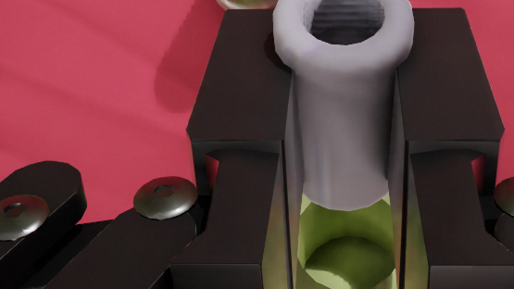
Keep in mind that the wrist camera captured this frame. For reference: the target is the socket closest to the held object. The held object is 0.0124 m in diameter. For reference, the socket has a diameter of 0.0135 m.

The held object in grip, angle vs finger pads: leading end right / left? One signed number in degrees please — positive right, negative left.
-0.1
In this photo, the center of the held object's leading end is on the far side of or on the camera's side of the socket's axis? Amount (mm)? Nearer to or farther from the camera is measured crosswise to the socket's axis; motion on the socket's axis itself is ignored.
1.8 mm to the far side
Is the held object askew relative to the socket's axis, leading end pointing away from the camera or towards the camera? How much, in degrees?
0.7° towards
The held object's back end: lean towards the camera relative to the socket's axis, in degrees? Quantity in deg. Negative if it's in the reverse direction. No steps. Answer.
-0.7
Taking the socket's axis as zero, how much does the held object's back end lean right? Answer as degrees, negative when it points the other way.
0.8
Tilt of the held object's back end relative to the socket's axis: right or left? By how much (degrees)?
0.8° right
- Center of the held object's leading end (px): [344, 163]
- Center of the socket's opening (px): [349, 237]
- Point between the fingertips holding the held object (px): [346, 82]
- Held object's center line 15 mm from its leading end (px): [343, 80]
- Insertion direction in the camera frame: [0.04, 0.65, 0.76]
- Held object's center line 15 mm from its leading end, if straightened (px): [341, 82]
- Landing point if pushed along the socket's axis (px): [346, 224]
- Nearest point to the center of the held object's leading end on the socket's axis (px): [347, 177]
